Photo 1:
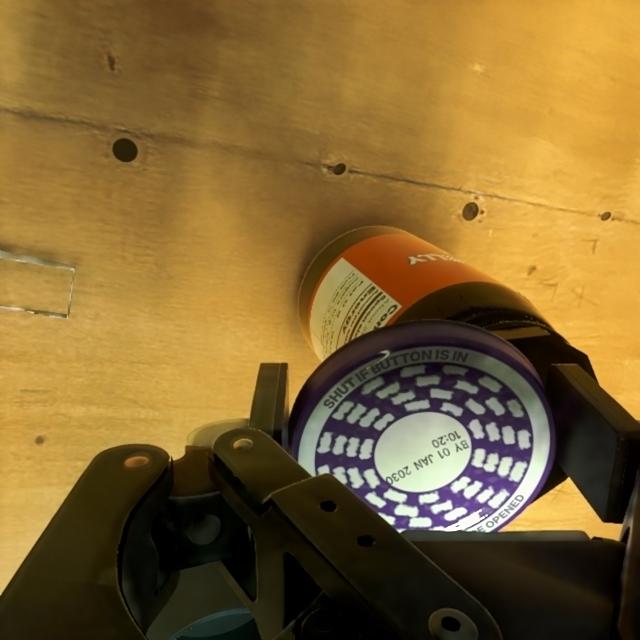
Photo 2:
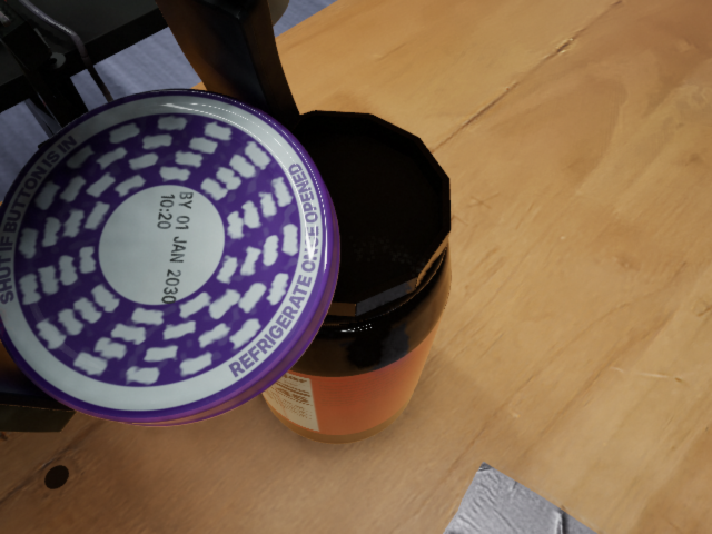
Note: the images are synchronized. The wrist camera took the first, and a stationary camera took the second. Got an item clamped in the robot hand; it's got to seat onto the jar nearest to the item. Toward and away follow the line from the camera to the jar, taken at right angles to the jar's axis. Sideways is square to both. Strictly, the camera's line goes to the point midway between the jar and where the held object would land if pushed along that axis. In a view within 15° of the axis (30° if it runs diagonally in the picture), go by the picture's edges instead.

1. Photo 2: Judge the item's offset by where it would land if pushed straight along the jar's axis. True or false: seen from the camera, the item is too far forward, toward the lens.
True
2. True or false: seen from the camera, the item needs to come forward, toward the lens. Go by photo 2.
False
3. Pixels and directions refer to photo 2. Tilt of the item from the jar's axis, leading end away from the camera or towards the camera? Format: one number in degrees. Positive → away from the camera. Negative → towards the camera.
12.8
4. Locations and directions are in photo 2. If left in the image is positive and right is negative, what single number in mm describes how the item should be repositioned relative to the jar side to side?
-36.8 mm
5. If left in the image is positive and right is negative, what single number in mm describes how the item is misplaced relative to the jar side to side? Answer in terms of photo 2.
+36.8 mm
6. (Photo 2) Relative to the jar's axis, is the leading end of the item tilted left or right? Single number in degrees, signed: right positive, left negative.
6.8
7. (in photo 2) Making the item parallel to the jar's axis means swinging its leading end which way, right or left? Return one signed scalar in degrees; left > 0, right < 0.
6.8
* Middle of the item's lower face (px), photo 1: (417, 436)
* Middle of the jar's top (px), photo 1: (515, 428)
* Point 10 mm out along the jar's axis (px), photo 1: (534, 445)
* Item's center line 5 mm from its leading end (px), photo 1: (421, 448)
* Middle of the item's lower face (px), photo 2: (175, 253)
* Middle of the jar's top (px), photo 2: (332, 195)
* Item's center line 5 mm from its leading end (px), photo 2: (165, 246)
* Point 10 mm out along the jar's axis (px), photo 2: (331, 169)
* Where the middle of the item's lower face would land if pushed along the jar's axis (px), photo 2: (192, 286)
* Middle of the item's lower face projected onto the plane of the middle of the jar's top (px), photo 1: (396, 411)
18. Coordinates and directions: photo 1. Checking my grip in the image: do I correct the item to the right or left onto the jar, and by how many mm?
Right, 20.5 mm
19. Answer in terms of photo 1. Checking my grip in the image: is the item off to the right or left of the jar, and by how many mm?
Left, 20.5 mm
